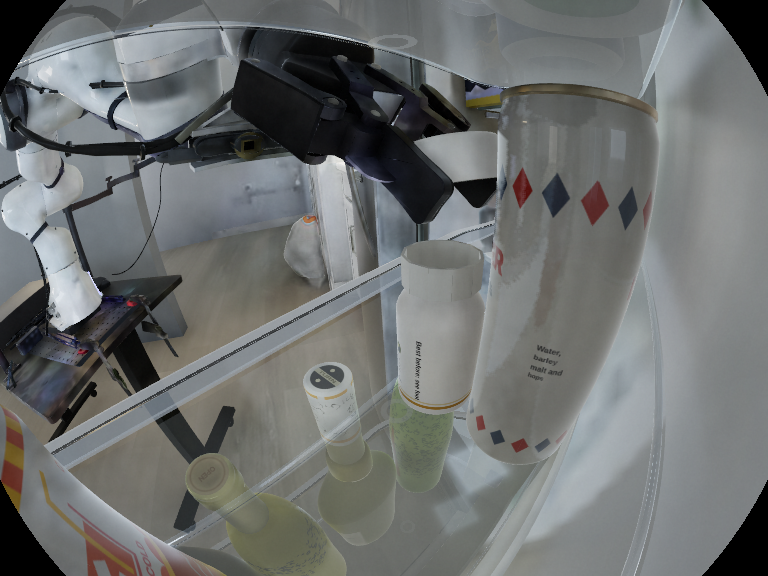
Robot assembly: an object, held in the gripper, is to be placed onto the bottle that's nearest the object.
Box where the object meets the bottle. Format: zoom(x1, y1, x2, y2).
zoom(380, 130, 560, 310)
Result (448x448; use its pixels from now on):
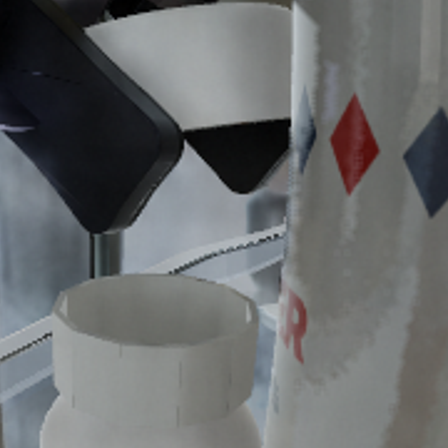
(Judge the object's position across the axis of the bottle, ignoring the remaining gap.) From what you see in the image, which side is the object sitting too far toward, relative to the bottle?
The right
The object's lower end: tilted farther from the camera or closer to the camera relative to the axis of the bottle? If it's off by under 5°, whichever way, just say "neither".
Closer
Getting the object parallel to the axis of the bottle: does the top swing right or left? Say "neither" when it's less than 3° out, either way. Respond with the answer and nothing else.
Right
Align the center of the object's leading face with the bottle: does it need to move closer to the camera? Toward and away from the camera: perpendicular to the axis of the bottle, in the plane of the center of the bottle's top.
Yes
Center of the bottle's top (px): (156, 304)
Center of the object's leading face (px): (190, 129)
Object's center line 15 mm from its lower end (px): (176, 47)
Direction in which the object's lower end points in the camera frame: [0.19, 0.94, 0.30]
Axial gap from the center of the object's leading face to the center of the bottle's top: 31.2 mm
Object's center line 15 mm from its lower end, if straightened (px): (191, 46)
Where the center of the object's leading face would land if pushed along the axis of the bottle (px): (186, 293)
